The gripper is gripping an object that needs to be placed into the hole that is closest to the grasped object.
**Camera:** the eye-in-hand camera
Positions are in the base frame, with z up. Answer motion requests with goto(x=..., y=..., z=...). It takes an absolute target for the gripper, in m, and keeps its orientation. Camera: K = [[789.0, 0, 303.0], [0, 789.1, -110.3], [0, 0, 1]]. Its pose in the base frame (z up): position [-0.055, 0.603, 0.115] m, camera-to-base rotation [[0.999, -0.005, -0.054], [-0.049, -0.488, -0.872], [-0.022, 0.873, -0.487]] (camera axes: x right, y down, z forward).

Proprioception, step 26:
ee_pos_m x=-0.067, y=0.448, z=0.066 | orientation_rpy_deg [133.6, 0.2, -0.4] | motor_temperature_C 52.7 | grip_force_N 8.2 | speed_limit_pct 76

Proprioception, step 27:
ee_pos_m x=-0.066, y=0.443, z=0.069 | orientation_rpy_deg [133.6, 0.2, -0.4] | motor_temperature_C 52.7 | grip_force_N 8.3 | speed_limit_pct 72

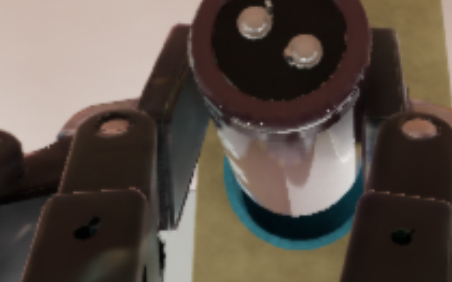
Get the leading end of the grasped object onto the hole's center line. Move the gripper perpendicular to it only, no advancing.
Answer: goto(x=-0.066, y=0.443, z=0.071)
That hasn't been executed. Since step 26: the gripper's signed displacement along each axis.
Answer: x=0.001, y=-0.005, z=0.003
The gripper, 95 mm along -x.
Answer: goto(x=-0.161, y=0.443, z=0.069)
